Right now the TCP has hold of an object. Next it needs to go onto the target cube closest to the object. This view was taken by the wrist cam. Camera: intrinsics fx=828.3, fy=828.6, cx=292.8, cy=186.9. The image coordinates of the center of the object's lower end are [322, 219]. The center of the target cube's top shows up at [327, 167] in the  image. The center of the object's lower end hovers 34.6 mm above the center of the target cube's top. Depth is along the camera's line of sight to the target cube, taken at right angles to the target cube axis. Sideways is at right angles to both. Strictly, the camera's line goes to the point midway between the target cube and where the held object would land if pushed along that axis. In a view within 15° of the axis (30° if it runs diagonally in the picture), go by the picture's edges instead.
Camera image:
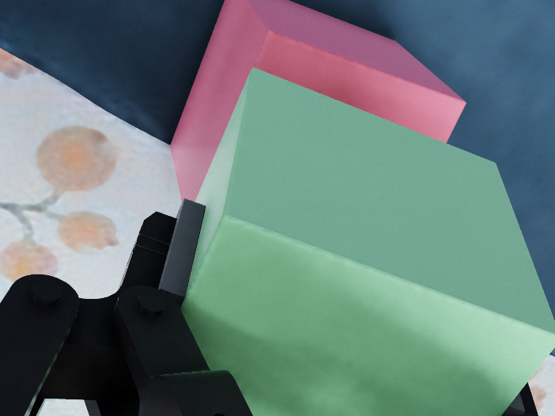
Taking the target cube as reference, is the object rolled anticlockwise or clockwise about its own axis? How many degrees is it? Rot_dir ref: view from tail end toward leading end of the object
Anticlockwise, 1°

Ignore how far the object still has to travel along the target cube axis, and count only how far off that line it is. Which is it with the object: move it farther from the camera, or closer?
Move it farther from the camera, 5.5 mm.

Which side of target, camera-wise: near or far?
Near.

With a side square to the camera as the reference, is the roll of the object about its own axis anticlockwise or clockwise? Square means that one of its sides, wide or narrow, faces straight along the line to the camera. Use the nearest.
Clockwise

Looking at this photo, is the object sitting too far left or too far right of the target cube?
It's sitting too far left.

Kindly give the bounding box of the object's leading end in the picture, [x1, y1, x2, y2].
[164, 64, 496, 346]

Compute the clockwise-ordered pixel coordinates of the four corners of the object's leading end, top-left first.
[252, 64], [496, 162], [380, 346], [164, 271]

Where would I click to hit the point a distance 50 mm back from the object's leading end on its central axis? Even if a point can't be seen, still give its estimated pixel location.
[322, 340]

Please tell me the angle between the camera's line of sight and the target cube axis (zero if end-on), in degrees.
29°

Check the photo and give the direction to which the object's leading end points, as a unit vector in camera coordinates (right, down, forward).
[0.03, -0.51, 0.86]

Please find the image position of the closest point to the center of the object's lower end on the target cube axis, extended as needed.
[358, 218]

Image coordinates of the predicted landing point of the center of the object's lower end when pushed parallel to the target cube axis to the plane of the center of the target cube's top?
[295, 168]

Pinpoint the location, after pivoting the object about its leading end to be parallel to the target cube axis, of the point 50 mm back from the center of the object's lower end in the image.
[377, 323]
